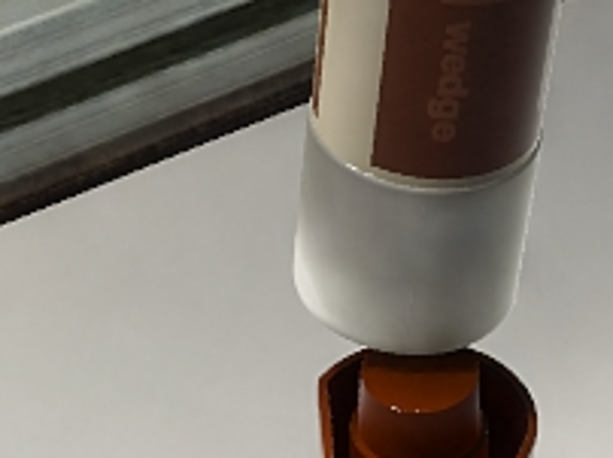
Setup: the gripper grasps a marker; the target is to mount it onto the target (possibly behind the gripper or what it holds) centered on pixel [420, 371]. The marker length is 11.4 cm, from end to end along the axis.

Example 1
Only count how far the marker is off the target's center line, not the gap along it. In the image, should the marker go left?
No

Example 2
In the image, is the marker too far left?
Yes

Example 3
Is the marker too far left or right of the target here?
left

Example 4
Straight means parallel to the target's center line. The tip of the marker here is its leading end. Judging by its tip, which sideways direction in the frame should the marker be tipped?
Right

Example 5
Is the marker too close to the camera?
No.

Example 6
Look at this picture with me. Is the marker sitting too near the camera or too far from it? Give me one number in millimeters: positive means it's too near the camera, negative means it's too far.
-9.0 mm

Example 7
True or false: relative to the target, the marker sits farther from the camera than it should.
True
